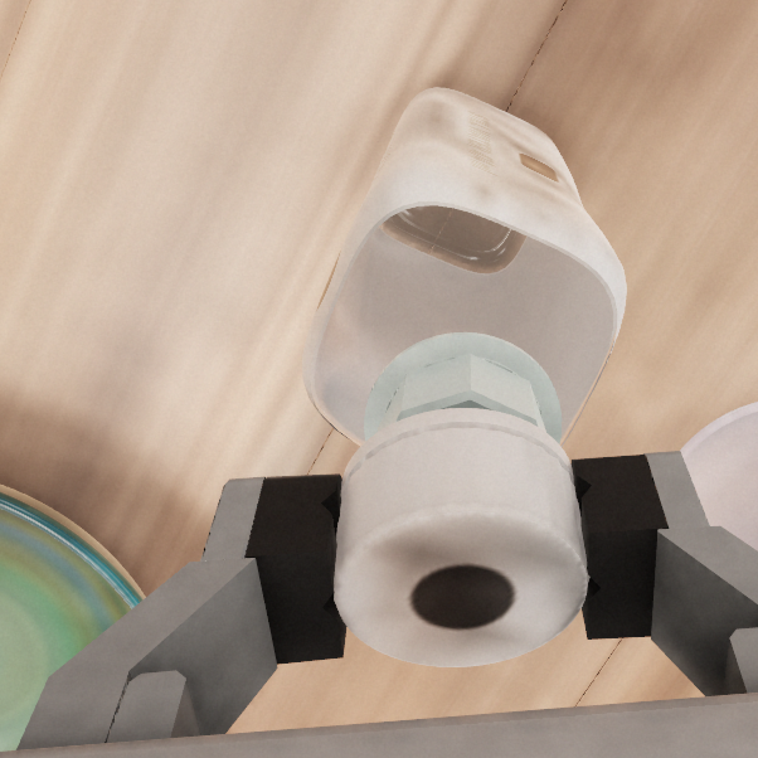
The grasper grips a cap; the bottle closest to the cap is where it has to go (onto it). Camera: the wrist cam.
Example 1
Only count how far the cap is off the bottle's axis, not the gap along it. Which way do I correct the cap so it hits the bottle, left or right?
right
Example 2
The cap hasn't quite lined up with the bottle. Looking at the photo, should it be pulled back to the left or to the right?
It should be pulled back to the right.
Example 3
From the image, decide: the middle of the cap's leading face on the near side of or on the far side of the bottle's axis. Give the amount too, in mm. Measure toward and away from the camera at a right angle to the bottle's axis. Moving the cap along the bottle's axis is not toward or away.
Near side, 0.4 mm
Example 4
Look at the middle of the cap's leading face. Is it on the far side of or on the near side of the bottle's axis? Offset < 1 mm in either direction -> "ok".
ok
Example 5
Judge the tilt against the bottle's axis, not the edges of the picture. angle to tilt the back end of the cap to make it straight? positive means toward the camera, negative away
+18°
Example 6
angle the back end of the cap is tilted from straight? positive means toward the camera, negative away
-18°
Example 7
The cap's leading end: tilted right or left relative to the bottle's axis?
Left
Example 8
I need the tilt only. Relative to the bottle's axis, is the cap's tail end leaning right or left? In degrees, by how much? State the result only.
Right, 2°
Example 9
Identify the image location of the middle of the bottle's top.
[463, 474]
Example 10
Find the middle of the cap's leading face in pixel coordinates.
[458, 490]
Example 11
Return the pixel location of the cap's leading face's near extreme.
[460, 405]
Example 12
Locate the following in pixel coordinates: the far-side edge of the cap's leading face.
[457, 564]
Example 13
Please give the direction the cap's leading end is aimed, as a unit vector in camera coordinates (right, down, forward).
[-0.08, -0.61, 0.79]
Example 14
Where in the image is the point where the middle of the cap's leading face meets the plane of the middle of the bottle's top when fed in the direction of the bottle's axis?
[459, 472]
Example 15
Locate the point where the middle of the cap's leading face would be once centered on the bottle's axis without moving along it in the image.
[463, 493]
